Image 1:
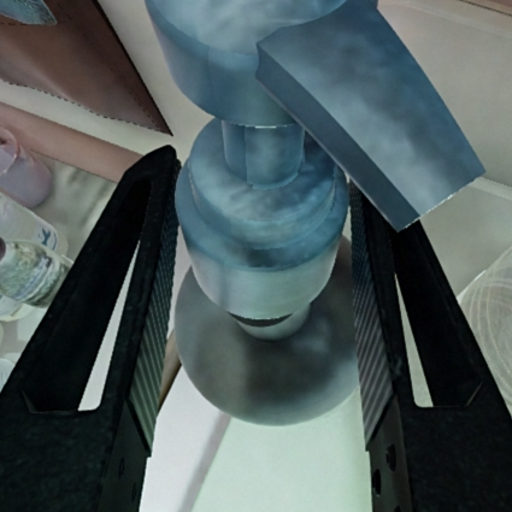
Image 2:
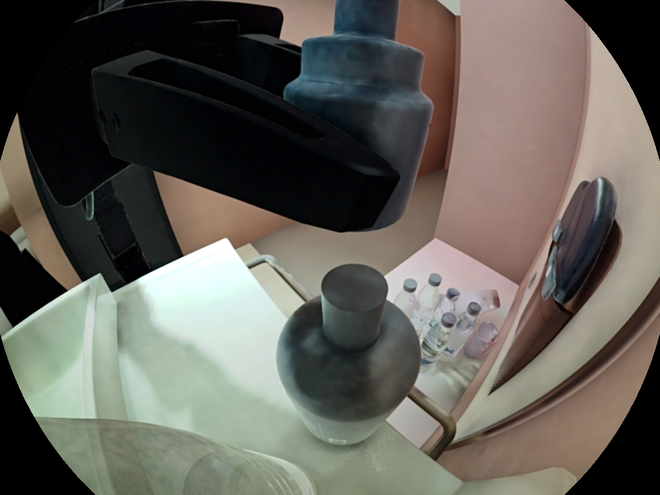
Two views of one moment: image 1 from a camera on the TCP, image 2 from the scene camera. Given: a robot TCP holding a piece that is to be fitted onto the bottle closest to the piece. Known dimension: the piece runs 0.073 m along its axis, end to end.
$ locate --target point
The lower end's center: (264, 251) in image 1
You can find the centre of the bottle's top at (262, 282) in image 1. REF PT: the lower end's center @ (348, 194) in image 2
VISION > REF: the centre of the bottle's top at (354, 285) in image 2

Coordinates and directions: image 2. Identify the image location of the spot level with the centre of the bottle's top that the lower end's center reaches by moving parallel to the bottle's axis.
(345, 292)
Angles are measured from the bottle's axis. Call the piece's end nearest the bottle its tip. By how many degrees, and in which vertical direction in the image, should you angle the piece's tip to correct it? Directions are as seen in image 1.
8° up
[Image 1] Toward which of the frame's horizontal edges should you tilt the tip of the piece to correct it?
Toward the top edge
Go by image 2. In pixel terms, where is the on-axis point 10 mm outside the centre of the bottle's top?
(356, 263)
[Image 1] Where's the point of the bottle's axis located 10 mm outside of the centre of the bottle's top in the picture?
(258, 274)
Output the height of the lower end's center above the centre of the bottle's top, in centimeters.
3.54
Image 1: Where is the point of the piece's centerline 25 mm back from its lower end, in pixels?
(264, 191)
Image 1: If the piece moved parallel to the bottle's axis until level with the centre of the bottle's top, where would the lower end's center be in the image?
(279, 288)
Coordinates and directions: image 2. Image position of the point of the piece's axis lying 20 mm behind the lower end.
(356, 115)
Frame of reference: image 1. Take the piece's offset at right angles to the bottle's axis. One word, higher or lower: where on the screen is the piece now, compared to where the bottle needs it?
lower
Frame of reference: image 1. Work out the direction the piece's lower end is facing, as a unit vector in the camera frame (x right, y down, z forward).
[-0.12, 0.50, 0.86]
